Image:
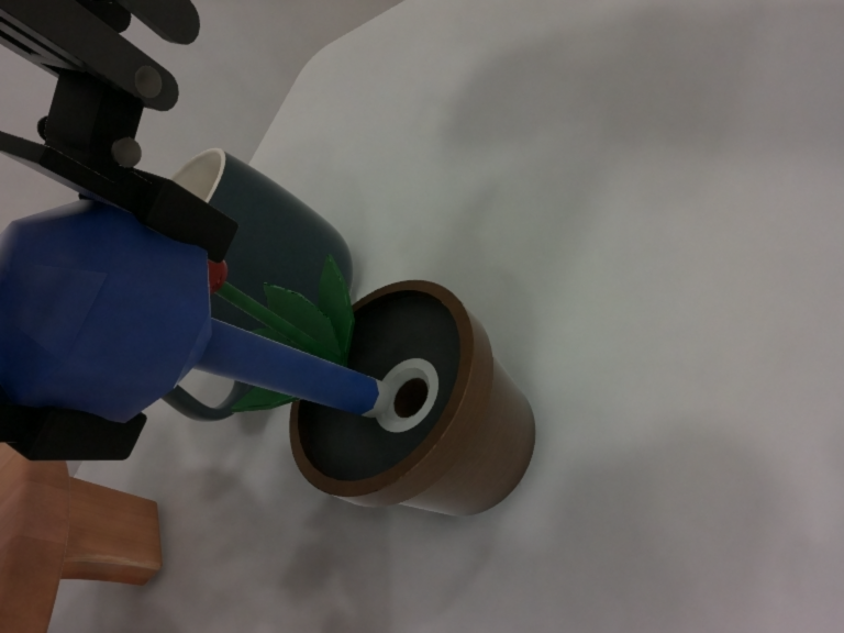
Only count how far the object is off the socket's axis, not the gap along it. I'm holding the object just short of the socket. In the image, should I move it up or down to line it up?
up
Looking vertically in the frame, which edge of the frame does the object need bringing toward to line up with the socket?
The top edge
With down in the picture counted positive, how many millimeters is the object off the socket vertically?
5.2 mm
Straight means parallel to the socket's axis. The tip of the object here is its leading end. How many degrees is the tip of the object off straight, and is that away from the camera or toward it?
7°, away from the camera
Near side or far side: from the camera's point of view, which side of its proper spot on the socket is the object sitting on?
Far side
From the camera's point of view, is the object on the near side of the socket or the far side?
The far side.
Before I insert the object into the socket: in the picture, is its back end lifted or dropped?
Dropped
